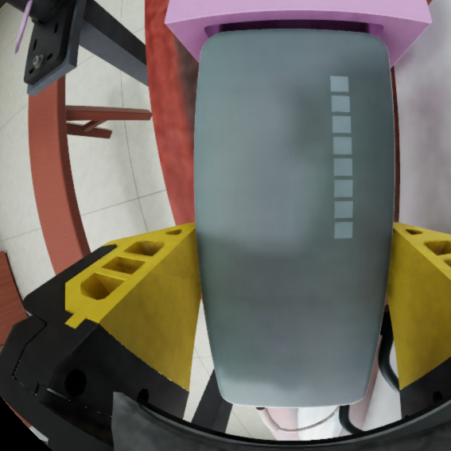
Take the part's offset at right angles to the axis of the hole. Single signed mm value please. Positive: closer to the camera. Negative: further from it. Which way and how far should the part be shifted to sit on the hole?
-1.7
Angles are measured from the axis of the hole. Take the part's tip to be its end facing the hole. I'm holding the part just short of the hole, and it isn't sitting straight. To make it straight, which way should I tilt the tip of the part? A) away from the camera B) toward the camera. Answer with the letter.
A
